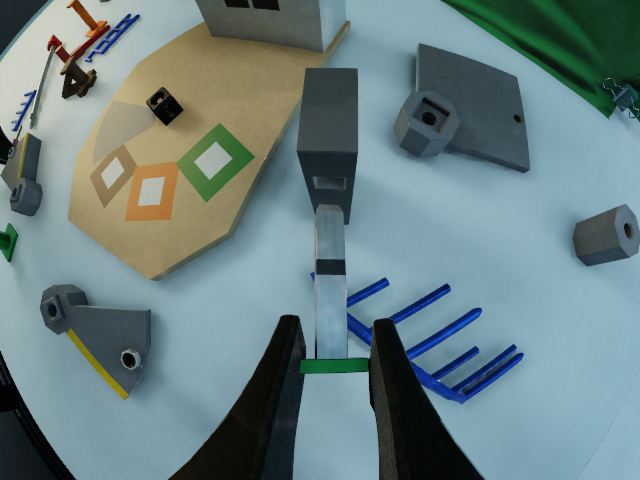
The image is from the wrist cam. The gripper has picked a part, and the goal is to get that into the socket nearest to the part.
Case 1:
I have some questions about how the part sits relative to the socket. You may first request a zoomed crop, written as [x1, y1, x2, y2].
[250, 130, 430, 310]
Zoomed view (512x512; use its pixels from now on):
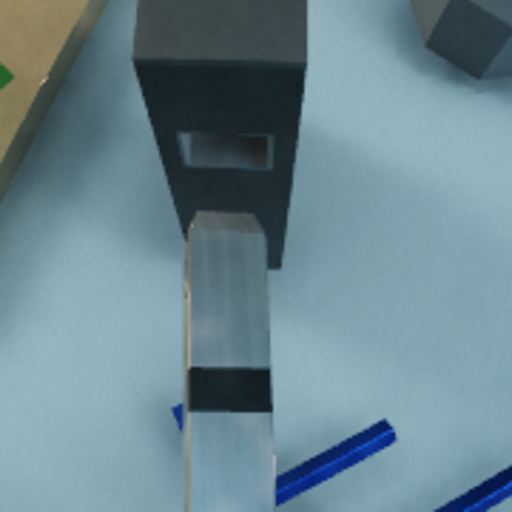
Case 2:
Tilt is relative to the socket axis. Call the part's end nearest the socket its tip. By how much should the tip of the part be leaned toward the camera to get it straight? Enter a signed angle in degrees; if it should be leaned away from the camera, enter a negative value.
11°
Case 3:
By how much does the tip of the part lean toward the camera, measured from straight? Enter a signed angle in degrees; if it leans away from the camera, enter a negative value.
-11°
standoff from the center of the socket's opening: 10.6 mm
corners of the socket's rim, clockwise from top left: (180, 133), (270, 136), (268, 168), (187, 166)
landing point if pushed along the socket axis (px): (225, 157)
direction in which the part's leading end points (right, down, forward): [-0.01, -0.93, 0.37]
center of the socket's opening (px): (226, 151)
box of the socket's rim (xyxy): [180, 133, 270, 168]
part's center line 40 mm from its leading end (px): (227, 495)
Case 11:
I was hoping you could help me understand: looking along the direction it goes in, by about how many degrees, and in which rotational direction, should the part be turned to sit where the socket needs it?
8° counterclockwise
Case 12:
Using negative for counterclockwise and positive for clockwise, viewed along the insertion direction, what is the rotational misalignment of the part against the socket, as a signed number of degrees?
+8°
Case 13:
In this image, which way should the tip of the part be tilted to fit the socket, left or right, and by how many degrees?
Right, 4 degrees
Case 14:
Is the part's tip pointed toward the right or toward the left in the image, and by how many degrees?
Toward the left, 4°
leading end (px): (222, 224)
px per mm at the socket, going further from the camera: 2.5
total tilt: 11 degrees
